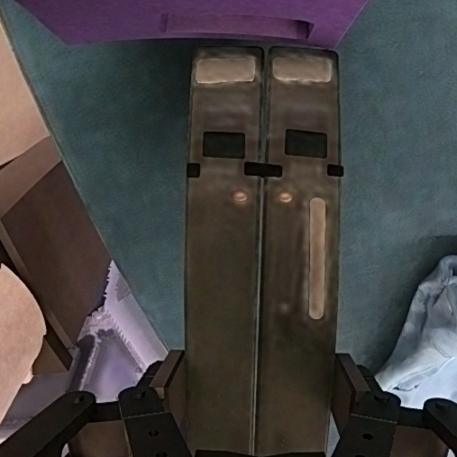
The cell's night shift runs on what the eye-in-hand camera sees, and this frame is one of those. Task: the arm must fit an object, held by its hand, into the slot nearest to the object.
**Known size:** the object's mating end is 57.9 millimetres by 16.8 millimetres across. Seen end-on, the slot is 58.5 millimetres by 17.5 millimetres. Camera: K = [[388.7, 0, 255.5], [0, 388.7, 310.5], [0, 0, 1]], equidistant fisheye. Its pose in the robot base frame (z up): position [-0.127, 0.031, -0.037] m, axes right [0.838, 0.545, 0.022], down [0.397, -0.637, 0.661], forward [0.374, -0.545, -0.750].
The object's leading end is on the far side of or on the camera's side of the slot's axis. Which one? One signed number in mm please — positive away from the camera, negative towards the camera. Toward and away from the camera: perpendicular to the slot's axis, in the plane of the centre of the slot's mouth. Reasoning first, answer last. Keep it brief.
Leading end at [266, 52], slot at [233, 24]
Gap along the axis ≈ 5.1 mm
Pushed straight in, it lands at [266, 42]
Its miss has a component of 15.3 px away from the camera
Scale that way ≈ 1.01 px/mm
Offset = 15.3 / 1.01 = 15.1 mm
=> 15.1
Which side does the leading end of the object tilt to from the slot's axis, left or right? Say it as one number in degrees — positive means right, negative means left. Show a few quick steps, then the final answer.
Leading end at [266, 52]
50 mm back along its center line: [262, 165]
If it were straight, that would be at [258, 167]
The difference has a component of 3.5 px right
At about 2.57 px/mm, that's 3.5 / 2.57 = 1.4 mm
Its back end leans asin(1.4 / 50) = 2° that way, so its leading end points left
=> -2
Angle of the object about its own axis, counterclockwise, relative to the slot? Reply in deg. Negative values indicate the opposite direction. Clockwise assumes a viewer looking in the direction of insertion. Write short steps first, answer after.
Across its leading end, its midline runs from [197, 52] to [334, 57]
Matched to the slot, that would run from [196, 50] to [333, 59]
So it's rolled about 4° counterclockwise
=> 4
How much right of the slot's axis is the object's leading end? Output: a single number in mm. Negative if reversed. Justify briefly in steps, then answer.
Leading end at [266, 52], slot at [233, 24]
Gap along the axis ≈ 5.1 mm
Pushed straight in, it lands at [266, 42]
Its miss has a component of 34.6 px right
Scale that way ≈ 2.57 px/mm
Offset = 34.6 / 2.57 = 13.5 mm
=> 13.5
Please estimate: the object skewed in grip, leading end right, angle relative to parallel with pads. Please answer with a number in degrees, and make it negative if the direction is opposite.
1
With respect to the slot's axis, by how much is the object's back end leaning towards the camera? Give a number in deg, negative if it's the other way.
7
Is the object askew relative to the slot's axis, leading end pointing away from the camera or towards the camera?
away
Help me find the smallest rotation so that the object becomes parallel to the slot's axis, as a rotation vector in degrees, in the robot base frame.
[6, 3, -1]
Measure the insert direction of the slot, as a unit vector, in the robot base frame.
[-0.43, 0.79, -0.44]
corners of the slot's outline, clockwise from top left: [151, 14], [315, 22], [307, 40], [160, 33]
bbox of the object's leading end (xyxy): [194, 44, 337, 65]
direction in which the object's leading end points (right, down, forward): [0.03, -0.99, -0.15]
